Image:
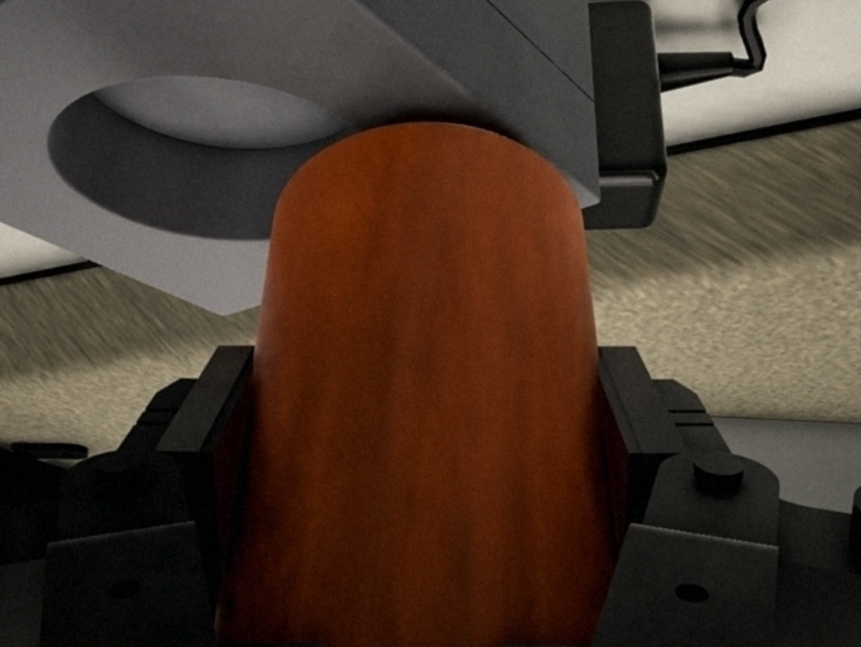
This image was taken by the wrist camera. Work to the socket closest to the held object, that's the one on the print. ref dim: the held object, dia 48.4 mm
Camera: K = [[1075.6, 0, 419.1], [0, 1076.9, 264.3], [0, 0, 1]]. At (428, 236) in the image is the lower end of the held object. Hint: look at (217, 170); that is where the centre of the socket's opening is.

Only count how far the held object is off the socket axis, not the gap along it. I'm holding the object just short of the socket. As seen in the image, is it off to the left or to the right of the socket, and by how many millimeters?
To the right, 34.0 mm
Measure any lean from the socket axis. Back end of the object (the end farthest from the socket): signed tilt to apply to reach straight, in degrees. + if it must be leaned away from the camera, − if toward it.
17°
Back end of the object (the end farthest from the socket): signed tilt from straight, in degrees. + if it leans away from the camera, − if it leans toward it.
-17°
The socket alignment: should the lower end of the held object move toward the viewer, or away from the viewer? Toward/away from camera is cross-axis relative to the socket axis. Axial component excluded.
away
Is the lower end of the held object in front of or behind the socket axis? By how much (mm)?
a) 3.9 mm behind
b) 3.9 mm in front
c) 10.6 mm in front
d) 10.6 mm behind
b
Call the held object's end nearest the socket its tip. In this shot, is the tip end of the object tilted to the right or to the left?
It's tilted to the right.
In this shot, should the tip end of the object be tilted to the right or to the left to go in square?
It should be tilted to the left.
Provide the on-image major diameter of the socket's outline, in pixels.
333
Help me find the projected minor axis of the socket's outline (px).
159
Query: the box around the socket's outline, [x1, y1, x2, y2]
[48, 78, 379, 241]
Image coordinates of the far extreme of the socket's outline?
(225, 241)
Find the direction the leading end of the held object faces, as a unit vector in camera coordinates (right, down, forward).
[0.02, -0.75, 0.66]
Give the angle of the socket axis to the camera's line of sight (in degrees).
61
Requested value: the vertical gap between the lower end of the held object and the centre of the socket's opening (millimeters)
11.4
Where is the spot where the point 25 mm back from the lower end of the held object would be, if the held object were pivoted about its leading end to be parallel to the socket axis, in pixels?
(426, 388)
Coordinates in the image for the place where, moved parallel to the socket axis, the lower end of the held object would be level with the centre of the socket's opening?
(428, 172)
